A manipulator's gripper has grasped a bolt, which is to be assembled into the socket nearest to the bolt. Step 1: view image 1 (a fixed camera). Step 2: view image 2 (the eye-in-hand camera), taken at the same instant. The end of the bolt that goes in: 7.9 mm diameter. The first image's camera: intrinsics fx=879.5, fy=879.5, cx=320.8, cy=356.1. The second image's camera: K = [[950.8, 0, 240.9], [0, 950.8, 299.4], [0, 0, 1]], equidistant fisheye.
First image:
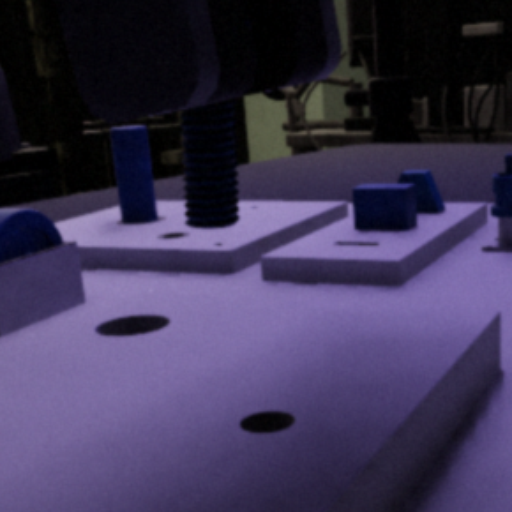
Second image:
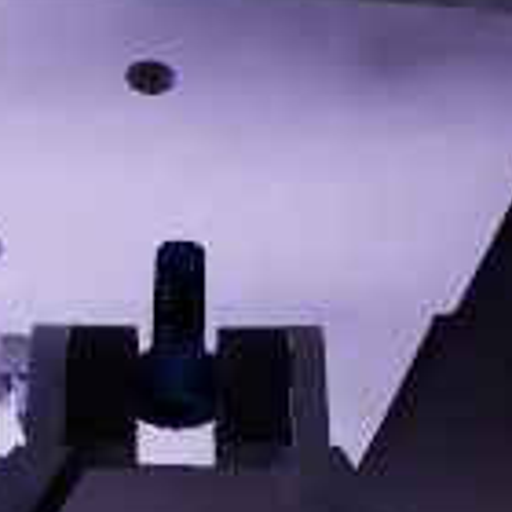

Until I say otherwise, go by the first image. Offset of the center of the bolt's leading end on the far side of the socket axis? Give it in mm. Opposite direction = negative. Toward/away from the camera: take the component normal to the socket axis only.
-4.8
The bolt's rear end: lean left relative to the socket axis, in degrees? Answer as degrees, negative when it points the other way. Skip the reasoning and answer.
-4
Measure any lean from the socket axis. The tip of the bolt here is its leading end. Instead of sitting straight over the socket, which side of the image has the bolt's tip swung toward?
Left
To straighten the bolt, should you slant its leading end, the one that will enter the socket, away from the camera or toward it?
toward
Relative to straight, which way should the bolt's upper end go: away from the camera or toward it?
Its upper end should go away from the camera.
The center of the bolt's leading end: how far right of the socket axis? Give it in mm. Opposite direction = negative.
-5.6
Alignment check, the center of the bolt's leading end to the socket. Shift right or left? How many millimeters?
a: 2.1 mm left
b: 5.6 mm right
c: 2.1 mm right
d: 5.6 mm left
b
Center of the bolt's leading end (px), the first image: (212, 222)
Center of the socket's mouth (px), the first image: (267, 421)
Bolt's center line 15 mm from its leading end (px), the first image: (208, 118)
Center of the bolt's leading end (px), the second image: (180, 252)
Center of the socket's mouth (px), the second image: (151, 78)
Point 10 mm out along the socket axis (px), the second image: (147, 122)
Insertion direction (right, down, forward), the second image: [0.02, -0.88, 0.48]
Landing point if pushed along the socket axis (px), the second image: (190, 88)
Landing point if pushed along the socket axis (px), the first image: (234, 436)
